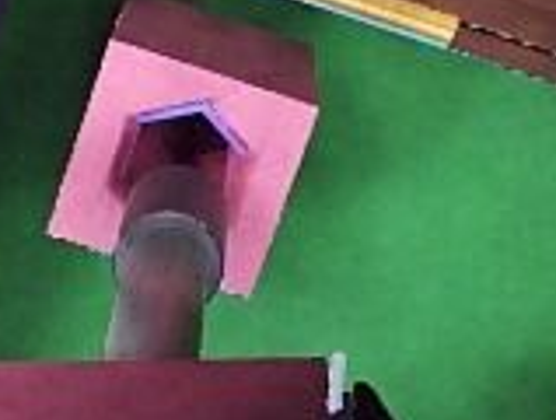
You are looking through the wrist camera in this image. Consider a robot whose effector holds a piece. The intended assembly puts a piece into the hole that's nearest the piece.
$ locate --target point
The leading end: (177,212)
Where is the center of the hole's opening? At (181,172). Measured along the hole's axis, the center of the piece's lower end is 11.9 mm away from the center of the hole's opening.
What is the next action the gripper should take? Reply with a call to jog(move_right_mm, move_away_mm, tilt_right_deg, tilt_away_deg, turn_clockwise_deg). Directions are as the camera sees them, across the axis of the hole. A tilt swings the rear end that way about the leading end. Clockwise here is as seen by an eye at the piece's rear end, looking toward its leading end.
jog(-0.3, 0.0, 0, 1, 0)
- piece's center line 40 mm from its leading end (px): (145,398)
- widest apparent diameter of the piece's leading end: 103 px
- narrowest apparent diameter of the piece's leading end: 96 px
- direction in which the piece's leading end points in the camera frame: [0.02, -0.21, 0.98]
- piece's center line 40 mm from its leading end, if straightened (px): (143,402)
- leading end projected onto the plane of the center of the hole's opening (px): (183,173)
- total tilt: 1°
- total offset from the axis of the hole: 0.3 mm
